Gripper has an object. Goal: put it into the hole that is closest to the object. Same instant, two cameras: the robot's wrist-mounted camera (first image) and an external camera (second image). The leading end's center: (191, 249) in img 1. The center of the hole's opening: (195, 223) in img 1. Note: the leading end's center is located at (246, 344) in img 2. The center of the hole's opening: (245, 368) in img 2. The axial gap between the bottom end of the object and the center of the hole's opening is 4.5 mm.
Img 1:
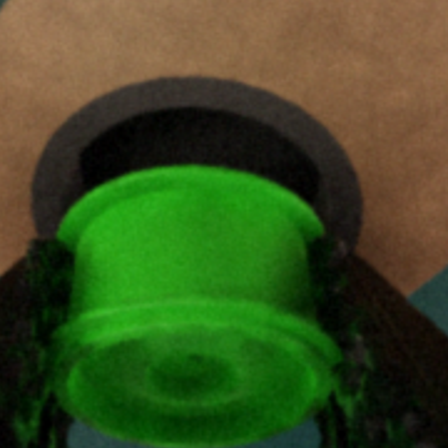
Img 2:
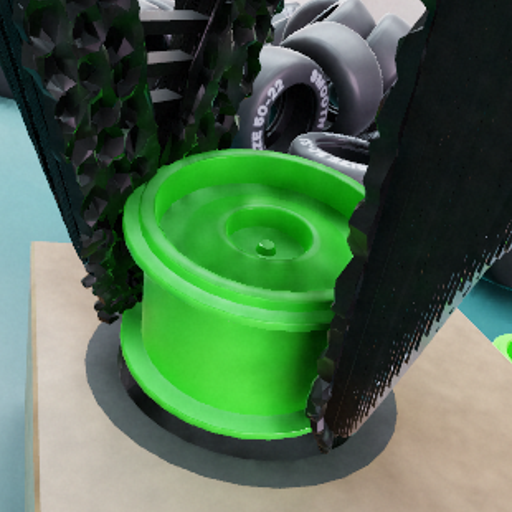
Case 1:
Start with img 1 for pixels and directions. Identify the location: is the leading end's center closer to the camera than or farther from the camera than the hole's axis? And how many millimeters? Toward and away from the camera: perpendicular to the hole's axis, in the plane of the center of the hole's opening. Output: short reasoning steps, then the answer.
Img 1: leading end at (191, 249), hole at (195, 223)
Img 2: leading end at (246, 344), hole at (245, 368)
Let g be the gap along the axis, d the offset away from img 1's camera, and s the offset to the right in img 1
s ≈ -0.2 mm
In img 1 it looks 3.5 mm out along the axis: 0.63 g + 0.78 d = 3.5
In img 2 it looks 3.3 mm out along the axis: 0.81 g - 0.51 d - 0.28 s = 3.3
Solving: g = 4.5 mm, d = 0.8 mm
Answer: 0.8 mm farther

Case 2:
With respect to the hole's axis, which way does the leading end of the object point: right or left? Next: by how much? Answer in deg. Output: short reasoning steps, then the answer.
Leading end at (191, 249)
20 mm back along its center line: (192, 383)
If it were straight, that would be at (181, 364)
The difference has a component of 12.8 px right
At about 9.14 px/mm, that's 12.8 / 9.14 = 1.4 mm
Its tail end leans asin(1.4 / 20) = 4° that way, so its leading end points left
Answer: 4° left

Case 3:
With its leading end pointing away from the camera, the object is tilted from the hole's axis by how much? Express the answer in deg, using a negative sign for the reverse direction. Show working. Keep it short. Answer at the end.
If it were straight, the object would be seen about 41° from end-on
It's seen about 51° from end-on
Its tail end leans 51 - 41 = 10° farther from the camera, so its leading end points closer to the camera
Answer: -10
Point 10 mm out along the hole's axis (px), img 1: (191, 272)
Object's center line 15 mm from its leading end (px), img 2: (263, 259)
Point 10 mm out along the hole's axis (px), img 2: (260, 310)
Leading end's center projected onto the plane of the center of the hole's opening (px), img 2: (240, 370)
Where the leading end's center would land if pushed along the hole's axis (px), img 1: (192, 228)
